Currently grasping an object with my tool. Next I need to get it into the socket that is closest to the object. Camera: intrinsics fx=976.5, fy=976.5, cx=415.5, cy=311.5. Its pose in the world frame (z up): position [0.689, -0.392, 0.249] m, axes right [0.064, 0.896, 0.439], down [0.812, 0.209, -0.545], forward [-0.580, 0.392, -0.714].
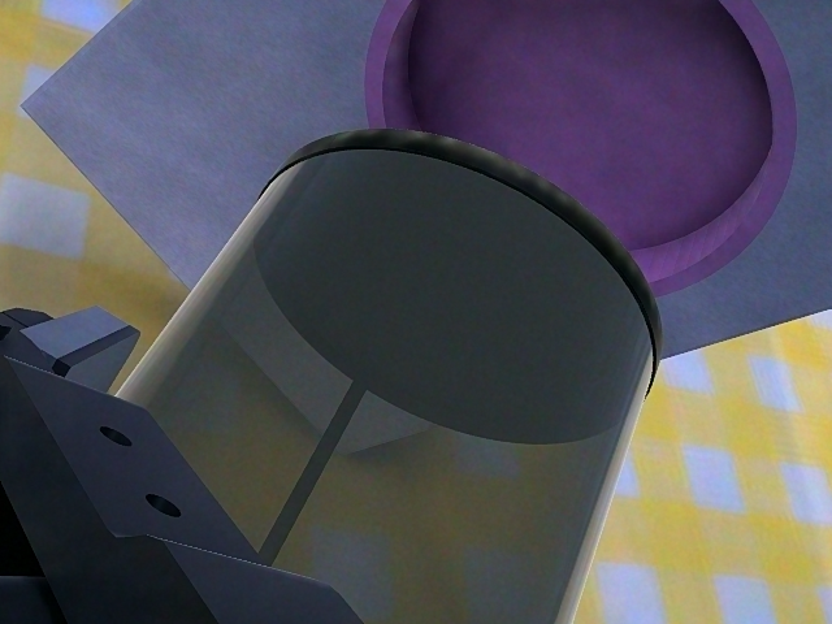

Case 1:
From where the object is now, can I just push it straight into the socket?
Not yet. Swing the object's back end 10° nearer to the camera, pivoting on its leading end. Move the object 4 mm to the right and 16 mm nearer to the camera. Then push it straight in.

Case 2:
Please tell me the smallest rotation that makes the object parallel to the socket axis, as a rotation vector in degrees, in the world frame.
[-5, -9, -3]

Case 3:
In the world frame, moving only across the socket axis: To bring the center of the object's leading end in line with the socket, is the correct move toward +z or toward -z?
+z

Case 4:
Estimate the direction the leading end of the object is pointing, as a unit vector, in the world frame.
[-0.89, 0.41, 0.17]

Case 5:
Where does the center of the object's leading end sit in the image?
(451, 296)

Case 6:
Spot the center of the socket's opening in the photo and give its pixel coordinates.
(564, 131)

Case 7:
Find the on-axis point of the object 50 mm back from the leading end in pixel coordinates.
(339, 515)

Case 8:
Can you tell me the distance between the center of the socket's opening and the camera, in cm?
21.5 cm

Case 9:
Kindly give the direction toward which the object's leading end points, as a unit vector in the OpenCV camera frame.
[0.39, -0.73, 0.56]

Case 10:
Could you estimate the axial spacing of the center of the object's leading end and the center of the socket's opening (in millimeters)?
45 mm

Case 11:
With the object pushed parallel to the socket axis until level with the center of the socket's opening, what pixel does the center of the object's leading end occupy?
(518, 176)
